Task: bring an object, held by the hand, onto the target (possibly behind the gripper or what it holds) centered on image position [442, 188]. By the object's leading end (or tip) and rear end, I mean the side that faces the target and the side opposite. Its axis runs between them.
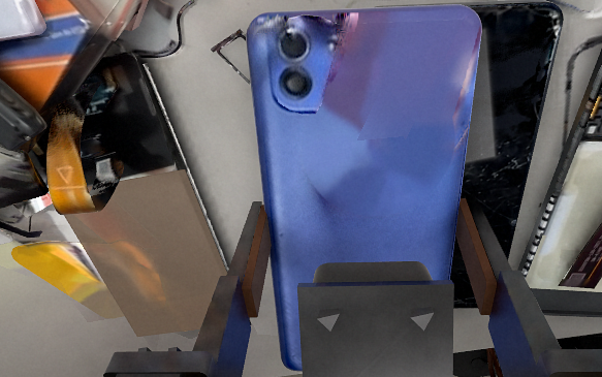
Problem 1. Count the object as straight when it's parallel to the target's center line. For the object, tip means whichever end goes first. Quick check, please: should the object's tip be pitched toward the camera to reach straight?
Yes

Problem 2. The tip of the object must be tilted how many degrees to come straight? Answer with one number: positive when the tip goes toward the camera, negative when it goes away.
+4°

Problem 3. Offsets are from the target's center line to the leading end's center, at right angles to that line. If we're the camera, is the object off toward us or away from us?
toward us

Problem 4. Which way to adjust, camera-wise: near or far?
Far.

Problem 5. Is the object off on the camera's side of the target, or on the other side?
the camera's side

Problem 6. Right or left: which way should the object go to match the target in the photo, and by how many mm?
Right, 37.7 mm
